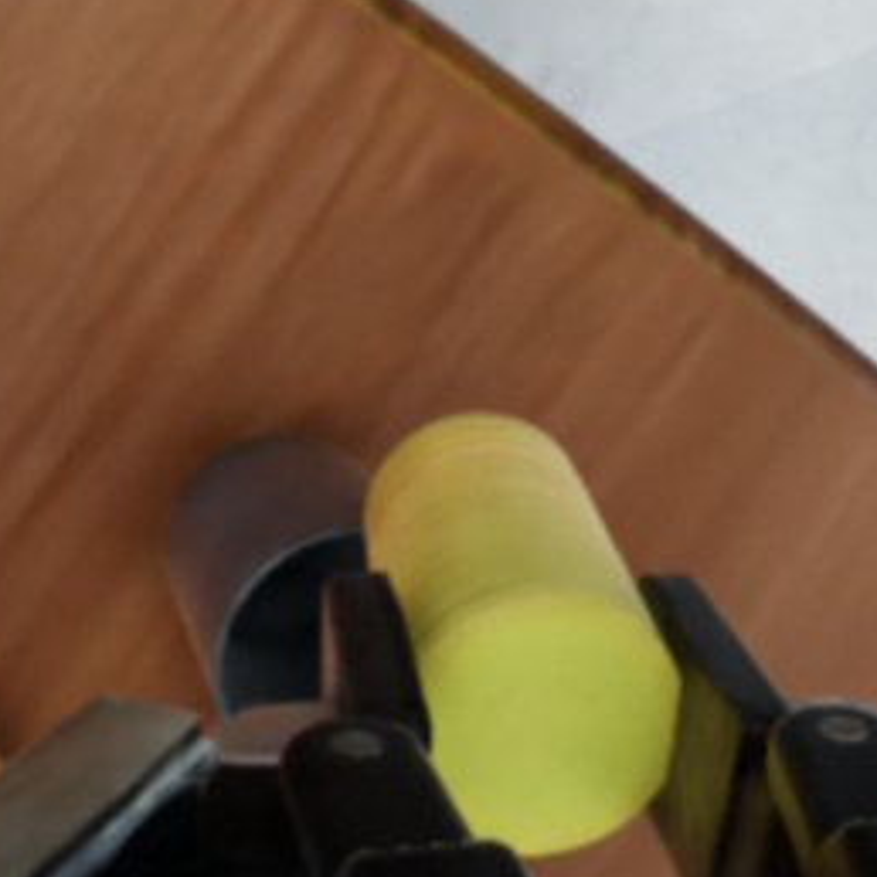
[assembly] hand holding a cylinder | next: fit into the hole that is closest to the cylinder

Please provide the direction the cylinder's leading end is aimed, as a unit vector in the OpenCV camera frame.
[0.04, -0.26, 0.96]

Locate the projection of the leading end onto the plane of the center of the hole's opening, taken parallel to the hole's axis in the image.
[429, 477]

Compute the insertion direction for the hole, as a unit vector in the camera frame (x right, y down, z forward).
[-0.16, -0.18, 0.97]

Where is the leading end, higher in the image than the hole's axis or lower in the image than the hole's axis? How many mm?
higher, 28.7 mm

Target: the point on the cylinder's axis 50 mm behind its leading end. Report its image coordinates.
[528, 690]

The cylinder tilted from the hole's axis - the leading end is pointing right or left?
right

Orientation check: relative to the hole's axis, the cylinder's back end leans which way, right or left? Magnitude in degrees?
left, 11°

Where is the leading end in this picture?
[474, 517]

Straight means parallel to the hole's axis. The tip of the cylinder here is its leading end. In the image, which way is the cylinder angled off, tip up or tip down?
Tip up

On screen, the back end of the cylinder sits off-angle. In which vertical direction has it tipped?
Down

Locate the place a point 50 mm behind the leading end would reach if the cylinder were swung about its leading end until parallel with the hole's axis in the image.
[621, 650]

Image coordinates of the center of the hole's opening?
[357, 664]
